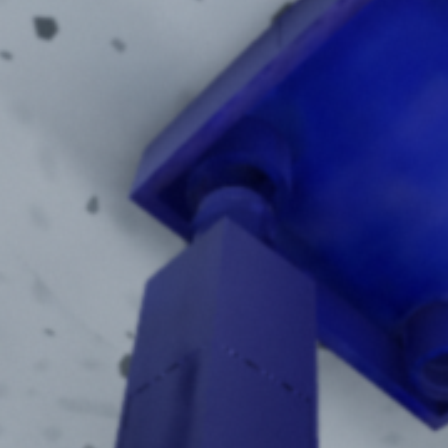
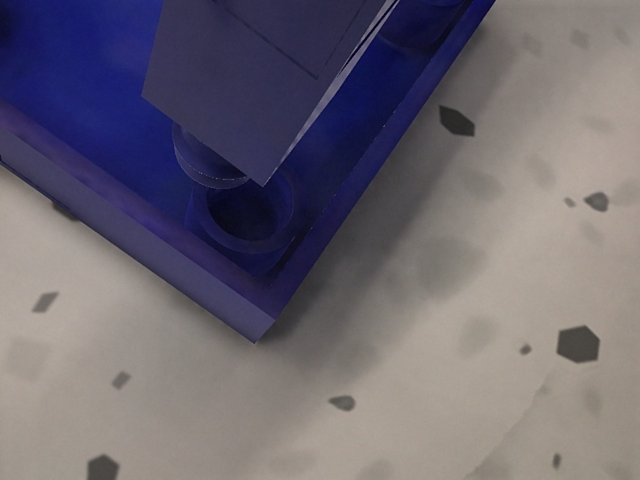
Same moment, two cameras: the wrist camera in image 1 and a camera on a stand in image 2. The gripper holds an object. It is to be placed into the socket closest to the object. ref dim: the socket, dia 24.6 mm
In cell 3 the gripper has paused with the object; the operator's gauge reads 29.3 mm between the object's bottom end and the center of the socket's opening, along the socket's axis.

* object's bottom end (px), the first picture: [235, 215]
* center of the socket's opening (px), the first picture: [238, 197]
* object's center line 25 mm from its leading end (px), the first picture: [230, 280]
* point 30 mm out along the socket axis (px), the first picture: [231, 255]
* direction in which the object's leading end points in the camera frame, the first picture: [0.09, -0.74, 0.66]
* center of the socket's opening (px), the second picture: [250, 198]
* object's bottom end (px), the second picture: [217, 151]
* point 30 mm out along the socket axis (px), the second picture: [272, 151]
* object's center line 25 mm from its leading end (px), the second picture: [243, 96]
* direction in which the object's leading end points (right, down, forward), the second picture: [-0.34, 0.35, 0.87]
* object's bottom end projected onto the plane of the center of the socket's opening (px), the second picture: [202, 198]
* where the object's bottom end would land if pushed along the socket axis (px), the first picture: [241, 160]

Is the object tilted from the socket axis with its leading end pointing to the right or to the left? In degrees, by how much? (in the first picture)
1° left

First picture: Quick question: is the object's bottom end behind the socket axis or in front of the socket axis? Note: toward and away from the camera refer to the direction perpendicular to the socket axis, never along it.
in front

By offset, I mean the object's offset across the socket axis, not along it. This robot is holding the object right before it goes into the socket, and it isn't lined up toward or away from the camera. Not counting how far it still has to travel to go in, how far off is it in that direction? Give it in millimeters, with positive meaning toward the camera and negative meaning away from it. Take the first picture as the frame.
+13.5 mm

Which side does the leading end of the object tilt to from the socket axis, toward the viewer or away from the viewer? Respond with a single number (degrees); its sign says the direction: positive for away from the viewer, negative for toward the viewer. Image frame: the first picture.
-5

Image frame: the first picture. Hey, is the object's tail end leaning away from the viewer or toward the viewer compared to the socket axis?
away

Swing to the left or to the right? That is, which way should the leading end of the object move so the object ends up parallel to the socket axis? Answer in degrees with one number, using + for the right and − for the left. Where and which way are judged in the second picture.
+4

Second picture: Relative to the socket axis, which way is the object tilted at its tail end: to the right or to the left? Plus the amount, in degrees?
4° right
